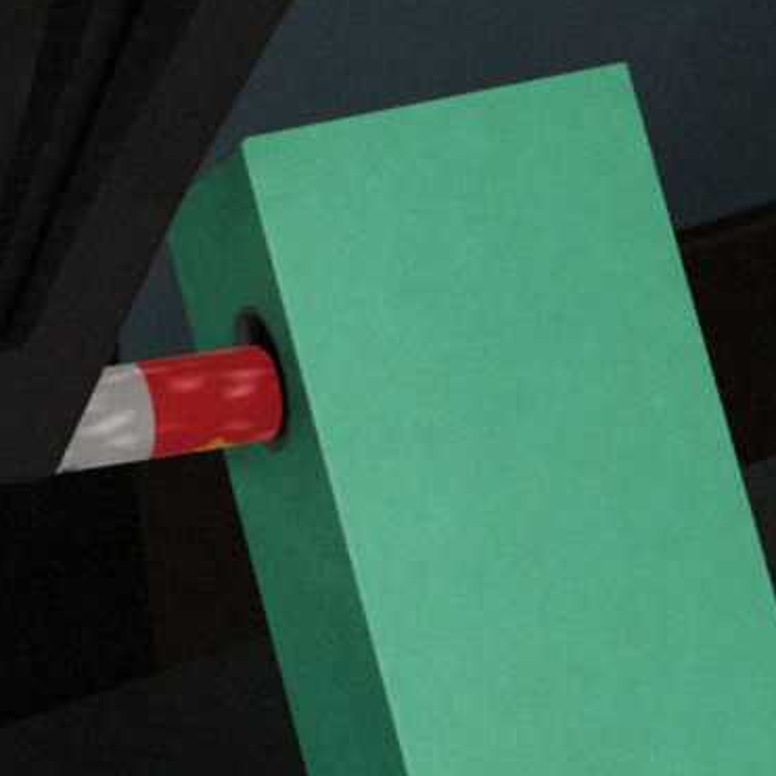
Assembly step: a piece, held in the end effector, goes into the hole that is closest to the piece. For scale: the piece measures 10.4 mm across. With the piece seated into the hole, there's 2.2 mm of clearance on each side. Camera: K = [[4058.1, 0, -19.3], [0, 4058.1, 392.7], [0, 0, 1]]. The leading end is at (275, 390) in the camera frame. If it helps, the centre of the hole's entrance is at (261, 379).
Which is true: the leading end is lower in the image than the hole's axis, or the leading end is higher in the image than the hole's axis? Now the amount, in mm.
1.5 mm lower
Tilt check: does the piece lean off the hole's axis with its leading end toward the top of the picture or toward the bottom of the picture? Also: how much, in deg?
3.4° down
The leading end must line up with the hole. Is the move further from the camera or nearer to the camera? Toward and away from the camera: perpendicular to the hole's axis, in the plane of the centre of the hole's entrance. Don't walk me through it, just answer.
Further
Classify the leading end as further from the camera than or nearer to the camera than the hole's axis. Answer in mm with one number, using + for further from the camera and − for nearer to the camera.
-5.2
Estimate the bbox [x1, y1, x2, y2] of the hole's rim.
[235, 312, 287, 445]
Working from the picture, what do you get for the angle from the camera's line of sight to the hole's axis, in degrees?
71.2
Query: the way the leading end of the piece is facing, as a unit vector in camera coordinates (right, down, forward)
[0.96, -0.14, 0.26]
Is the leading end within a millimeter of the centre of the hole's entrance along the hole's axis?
Yes
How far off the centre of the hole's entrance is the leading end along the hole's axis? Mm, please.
0.5 mm
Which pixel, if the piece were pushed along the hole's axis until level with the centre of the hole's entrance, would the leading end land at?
(279, 389)
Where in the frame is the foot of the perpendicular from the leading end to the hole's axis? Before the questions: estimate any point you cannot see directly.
(256, 380)
